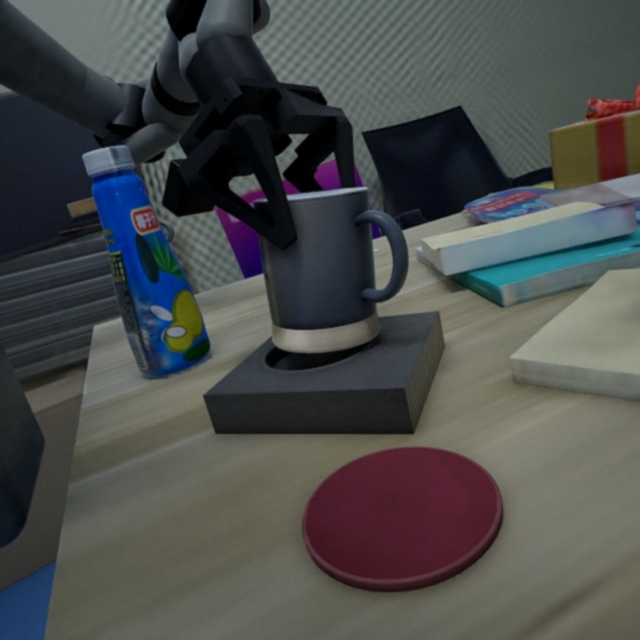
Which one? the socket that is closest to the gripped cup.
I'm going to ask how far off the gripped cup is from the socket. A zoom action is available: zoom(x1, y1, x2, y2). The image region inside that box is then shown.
zoom(180, 130, 480, 430)
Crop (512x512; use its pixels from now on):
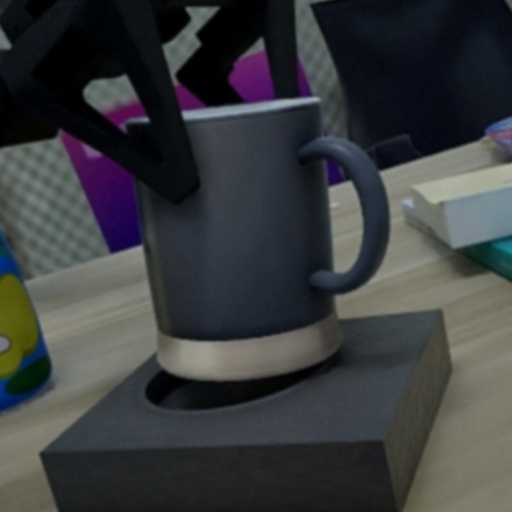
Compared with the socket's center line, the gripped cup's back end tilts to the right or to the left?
right
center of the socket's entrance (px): (236, 369)
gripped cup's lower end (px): (250, 351)
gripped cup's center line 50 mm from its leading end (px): (236, 241)
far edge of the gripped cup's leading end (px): (243, 327)
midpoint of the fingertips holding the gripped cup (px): (247, 179)
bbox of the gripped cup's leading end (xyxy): [160, 325, 340, 383]
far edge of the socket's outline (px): (229, 341)
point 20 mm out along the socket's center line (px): (225, 328)
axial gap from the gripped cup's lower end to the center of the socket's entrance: 6.6 mm
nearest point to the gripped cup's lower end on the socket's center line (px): (232, 355)
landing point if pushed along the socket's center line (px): (253, 365)
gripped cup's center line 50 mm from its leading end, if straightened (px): (223, 244)
